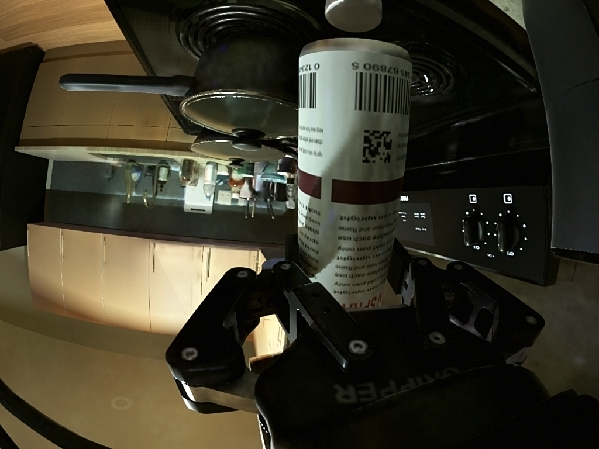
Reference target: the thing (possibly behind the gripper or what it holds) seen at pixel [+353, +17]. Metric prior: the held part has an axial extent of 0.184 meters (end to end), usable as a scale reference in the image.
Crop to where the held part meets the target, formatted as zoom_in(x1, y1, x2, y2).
zoom_in(210, 0, 500, 290)
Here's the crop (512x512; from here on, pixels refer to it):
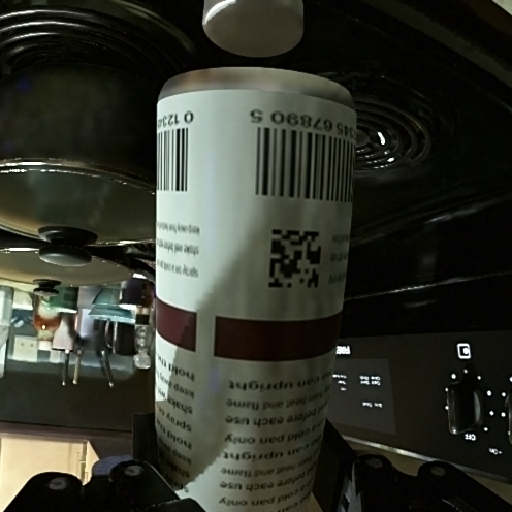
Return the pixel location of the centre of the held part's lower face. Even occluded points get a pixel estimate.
(257, 87)
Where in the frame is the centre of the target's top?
(253, 30)
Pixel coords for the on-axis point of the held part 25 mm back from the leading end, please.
(255, 176)
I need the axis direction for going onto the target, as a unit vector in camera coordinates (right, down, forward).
[0.10, -0.99, -0.05]
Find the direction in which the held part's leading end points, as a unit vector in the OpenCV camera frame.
[0.01, -0.91, -0.42]
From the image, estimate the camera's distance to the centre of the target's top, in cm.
13.7 cm
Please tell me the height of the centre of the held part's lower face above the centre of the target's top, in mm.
11.6
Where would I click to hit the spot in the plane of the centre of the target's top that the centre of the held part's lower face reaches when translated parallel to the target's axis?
(258, 55)
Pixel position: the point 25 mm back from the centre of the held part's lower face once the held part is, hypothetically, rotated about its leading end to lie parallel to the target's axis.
(253, 167)
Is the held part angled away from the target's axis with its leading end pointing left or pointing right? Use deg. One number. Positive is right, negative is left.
-2
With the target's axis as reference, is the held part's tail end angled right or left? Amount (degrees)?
2 degrees right
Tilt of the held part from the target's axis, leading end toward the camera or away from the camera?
toward
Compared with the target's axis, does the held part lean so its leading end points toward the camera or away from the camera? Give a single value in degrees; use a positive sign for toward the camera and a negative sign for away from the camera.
+23
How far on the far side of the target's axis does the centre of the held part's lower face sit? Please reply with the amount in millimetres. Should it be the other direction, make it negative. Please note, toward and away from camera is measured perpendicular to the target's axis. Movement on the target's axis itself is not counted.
+11.5
